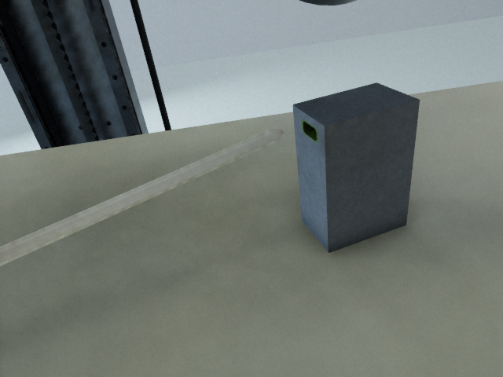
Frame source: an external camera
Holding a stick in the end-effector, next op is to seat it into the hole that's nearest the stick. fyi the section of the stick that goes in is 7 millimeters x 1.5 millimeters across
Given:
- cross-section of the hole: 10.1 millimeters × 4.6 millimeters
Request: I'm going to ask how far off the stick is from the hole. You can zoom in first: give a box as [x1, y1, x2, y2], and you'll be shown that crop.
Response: [150, 40, 320, 210]
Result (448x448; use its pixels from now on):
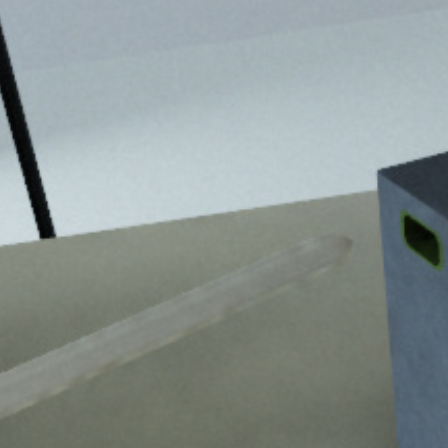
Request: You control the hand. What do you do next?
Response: Swing the stick's tail end 8 degrees up in the image and 5 degrees farther from the camera, pivoting on its leading end. Roll it 6 degrees counterclockwise, as seen from its tail end. Move the stick 2.2 mm down in the image and 2.4 mm farther from the camera. Then slide it straight in.
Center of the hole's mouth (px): (421, 239)
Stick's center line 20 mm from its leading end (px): (209, 303)
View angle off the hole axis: 67 degrees
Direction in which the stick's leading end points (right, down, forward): [0.86, -0.41, 0.29]
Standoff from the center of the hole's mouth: 10.8 mm
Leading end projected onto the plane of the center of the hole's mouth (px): (423, 221)
